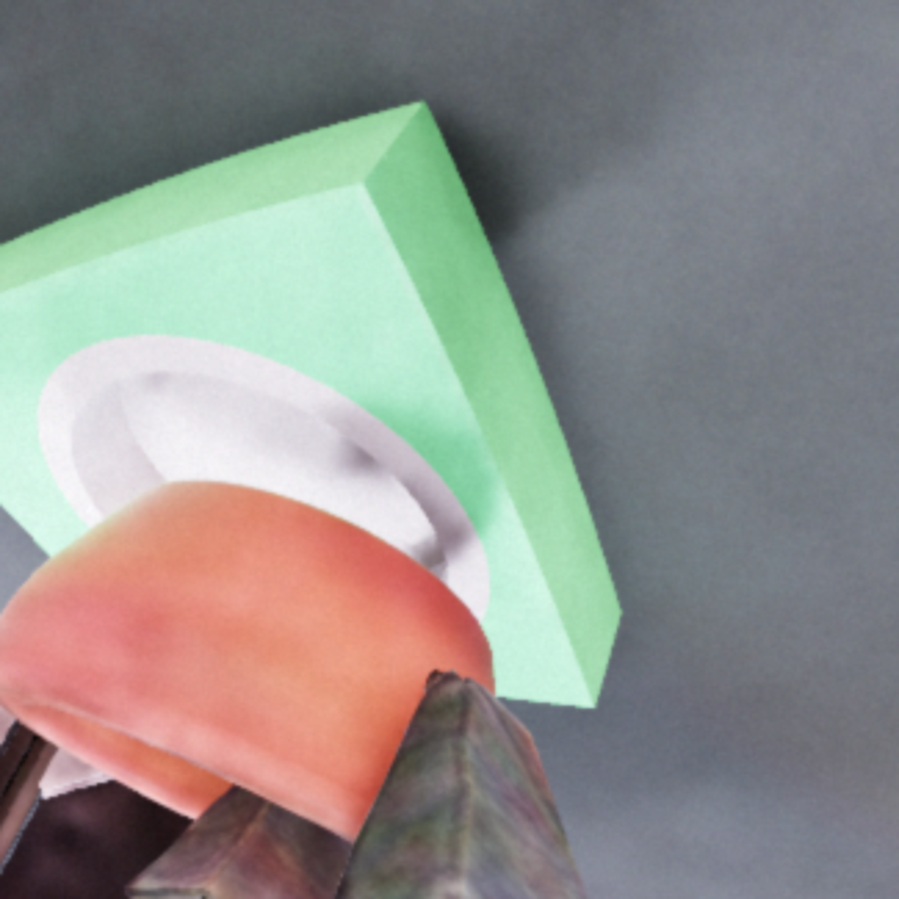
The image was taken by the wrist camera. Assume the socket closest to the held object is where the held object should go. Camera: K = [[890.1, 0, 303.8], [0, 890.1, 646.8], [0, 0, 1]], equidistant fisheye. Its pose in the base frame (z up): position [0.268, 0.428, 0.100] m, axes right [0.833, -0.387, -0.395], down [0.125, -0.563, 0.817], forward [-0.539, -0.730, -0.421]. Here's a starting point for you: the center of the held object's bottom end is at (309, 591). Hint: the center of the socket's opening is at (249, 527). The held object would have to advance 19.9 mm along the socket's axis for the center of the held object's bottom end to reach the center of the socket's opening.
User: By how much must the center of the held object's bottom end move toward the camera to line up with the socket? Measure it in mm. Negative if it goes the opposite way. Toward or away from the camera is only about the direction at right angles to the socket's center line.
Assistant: -26.7

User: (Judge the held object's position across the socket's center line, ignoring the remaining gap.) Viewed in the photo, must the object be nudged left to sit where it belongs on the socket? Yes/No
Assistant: Yes

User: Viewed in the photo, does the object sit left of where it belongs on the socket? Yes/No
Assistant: No

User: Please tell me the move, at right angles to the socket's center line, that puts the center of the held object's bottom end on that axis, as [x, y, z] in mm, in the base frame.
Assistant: [-27.2, -11.7, 0.0]

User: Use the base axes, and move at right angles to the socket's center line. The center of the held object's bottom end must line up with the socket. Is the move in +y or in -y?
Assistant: -y

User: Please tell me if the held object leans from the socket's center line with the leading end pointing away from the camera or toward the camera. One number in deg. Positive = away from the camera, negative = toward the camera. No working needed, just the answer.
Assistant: -7

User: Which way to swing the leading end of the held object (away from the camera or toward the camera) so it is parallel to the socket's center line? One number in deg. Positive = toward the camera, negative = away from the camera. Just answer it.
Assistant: -7

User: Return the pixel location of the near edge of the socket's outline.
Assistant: (302, 409)

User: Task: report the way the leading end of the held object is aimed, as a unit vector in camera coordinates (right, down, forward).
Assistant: [0.40, -0.86, 0.30]

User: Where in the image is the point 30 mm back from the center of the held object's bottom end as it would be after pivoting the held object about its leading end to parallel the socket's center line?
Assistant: (214, 782)

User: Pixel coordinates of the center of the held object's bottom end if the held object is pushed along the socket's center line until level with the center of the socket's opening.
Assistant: (362, 485)

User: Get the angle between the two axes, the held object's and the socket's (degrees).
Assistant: 7°
